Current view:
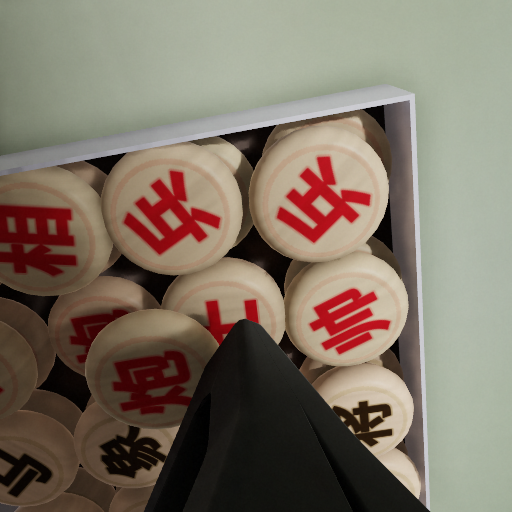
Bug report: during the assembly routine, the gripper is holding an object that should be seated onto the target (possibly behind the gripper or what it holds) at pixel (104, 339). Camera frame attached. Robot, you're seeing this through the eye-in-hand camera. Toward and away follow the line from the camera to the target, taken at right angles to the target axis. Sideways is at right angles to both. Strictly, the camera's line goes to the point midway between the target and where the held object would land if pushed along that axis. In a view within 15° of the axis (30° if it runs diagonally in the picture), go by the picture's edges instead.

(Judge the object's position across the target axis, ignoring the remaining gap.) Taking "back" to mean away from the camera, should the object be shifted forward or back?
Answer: back
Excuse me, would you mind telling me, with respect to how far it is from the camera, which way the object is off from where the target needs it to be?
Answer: Too near the camera
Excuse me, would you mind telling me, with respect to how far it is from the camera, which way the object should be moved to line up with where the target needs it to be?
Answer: Farther from the camera
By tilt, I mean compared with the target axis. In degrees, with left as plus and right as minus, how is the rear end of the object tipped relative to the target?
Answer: -2°
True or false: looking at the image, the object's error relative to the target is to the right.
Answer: True
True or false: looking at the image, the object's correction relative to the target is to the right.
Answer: False
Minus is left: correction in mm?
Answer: -11.9 mm
